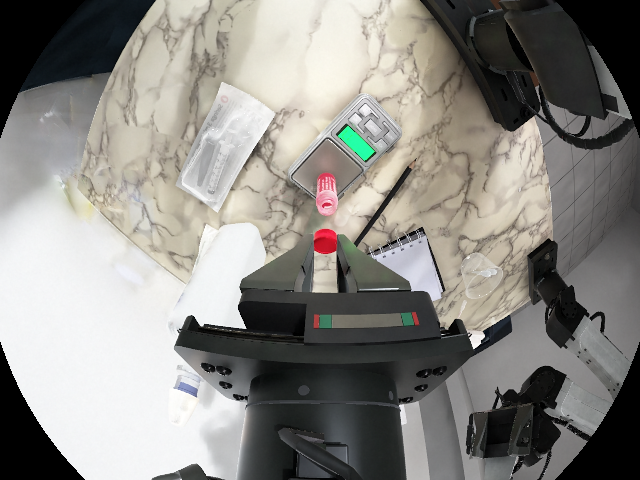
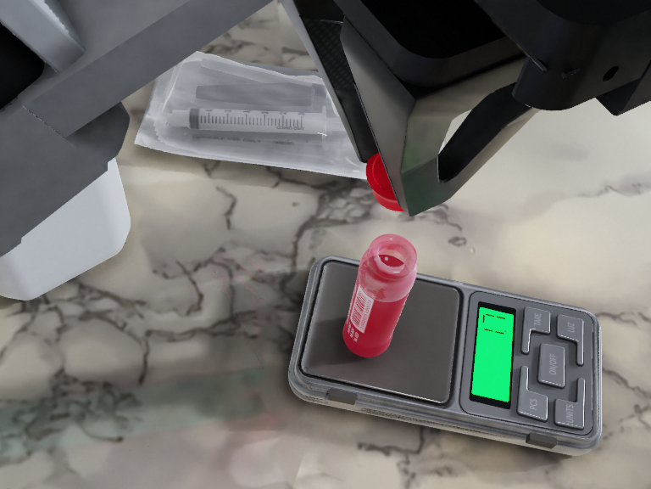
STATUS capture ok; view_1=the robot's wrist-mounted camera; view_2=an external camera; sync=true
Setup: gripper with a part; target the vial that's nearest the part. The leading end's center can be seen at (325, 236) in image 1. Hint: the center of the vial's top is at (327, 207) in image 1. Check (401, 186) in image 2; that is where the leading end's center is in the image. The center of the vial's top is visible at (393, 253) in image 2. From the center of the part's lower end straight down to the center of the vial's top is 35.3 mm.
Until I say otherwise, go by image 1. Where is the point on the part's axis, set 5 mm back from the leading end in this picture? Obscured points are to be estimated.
(325, 241)
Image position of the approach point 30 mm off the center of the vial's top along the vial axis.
(327, 227)
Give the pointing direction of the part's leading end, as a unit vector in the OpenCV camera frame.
[0.01, -0.76, 0.65]
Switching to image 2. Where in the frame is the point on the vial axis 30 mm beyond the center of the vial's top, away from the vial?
(411, 197)
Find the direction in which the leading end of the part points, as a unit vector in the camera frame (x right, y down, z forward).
[0.12, 0.43, 0.90]
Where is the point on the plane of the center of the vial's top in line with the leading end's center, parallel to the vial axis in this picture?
(381, 253)
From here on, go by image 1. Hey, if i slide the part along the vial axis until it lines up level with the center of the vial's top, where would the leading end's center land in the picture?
(325, 211)
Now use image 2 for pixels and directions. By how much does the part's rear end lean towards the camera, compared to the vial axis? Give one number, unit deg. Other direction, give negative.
10
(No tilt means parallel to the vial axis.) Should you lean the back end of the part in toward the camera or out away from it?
away
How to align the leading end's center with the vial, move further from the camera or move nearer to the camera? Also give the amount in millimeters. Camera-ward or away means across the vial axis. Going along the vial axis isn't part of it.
1 mm further
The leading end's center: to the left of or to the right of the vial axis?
Left
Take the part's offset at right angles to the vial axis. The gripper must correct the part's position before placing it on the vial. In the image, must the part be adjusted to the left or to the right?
To the right
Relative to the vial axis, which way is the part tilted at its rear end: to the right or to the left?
Left
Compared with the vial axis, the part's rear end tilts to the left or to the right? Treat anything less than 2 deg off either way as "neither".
Left
